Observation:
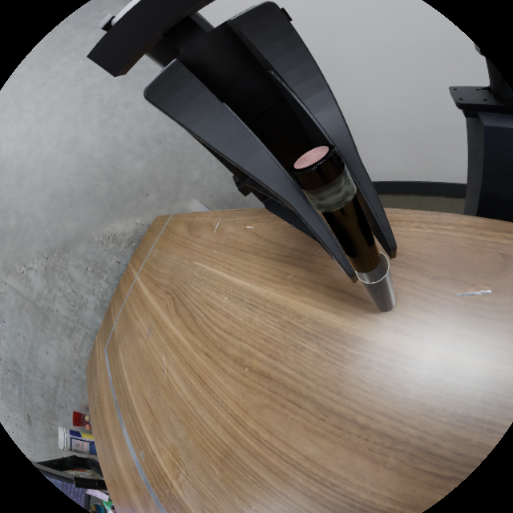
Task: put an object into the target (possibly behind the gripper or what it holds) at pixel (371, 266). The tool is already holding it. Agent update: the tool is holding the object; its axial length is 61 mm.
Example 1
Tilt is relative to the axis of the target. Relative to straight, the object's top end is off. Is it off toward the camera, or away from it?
away
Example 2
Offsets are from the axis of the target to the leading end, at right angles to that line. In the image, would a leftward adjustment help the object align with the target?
No
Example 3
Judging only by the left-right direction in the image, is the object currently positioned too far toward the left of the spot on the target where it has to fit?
Yes
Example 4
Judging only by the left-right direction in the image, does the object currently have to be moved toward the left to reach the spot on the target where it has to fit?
No
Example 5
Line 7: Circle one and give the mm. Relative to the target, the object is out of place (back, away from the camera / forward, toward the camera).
Back, away from the camera, 2.4 mm
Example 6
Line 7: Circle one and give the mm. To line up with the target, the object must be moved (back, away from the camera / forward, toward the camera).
Forward, toward the camera, 2.4 mm
